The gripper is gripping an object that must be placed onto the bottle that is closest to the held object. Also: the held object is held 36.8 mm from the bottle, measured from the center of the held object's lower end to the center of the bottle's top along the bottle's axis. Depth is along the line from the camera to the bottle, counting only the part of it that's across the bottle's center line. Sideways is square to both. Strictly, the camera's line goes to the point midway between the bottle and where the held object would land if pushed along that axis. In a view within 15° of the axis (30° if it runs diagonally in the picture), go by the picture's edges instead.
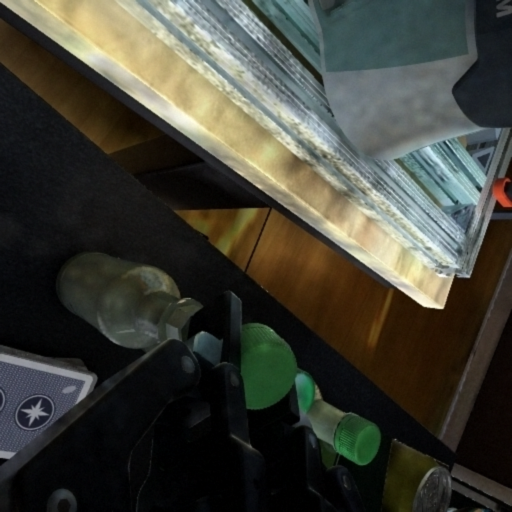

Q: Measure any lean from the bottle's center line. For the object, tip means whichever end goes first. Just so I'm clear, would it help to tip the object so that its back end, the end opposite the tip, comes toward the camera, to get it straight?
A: No
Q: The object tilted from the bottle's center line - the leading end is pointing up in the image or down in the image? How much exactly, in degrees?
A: Up, 16°
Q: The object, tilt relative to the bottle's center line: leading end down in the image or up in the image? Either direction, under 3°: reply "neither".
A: Up
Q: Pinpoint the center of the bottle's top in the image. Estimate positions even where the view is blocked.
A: [198, 333]
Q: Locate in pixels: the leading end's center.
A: [248, 355]
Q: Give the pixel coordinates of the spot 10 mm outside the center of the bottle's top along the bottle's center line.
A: [210, 338]
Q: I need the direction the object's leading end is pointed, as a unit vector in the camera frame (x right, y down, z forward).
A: [-0.37, -0.28, 0.89]
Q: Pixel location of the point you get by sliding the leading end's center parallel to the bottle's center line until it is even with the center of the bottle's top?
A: [198, 333]
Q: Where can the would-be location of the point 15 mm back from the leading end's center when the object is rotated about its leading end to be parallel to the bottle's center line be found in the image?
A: [273, 367]
